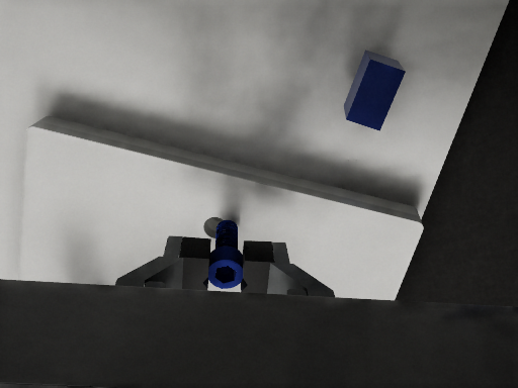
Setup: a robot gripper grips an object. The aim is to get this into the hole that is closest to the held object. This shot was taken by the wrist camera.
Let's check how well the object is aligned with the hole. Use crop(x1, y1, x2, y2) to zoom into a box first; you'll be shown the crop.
crop(160, 190, 270, 300)
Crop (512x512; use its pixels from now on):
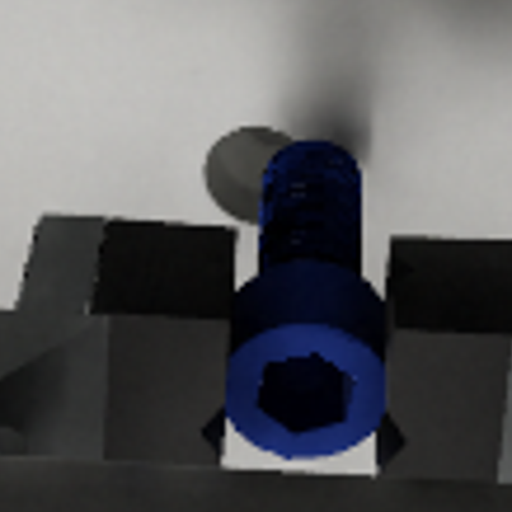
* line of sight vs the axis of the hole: 29°
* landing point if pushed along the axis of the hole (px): [316, 162]
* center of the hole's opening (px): [258, 176]

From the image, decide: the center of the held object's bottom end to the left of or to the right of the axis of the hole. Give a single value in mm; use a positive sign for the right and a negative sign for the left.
4.2

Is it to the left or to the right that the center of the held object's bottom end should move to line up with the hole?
left
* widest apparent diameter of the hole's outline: 109 px
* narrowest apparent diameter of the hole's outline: 94 px
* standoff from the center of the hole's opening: 2.5 mm
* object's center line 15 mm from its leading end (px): [308, 285]
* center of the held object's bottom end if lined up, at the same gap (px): [253, 190]

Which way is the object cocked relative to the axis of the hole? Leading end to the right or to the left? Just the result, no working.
left
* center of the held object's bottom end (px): [312, 176]
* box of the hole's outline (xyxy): [204, 127, 312, 224]
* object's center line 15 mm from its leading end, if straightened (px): [284, 268]

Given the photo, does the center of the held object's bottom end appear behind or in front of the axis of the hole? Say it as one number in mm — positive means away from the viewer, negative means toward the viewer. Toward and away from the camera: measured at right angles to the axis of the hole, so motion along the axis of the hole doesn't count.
-2.9

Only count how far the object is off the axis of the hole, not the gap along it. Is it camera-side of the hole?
Yes.
